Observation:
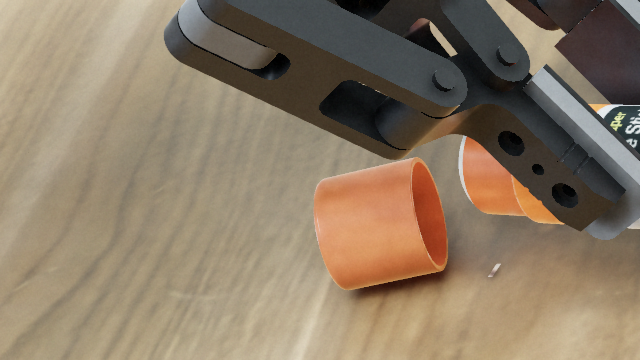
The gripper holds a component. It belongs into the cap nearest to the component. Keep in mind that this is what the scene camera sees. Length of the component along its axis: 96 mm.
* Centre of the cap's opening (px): (429, 213)
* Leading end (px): (484, 160)
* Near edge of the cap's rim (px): (416, 217)
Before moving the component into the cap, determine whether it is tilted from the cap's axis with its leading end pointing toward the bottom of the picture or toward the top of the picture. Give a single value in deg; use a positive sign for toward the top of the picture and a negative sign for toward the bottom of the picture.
13
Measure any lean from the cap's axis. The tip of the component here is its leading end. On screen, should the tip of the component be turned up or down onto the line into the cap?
down
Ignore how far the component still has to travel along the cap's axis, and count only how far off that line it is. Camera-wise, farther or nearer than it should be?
Farther
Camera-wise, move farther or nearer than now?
Nearer
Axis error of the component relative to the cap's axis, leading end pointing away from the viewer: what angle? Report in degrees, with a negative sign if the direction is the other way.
23
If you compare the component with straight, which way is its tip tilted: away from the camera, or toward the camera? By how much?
Away from the camera, 23 degrees
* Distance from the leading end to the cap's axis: 9.5 mm
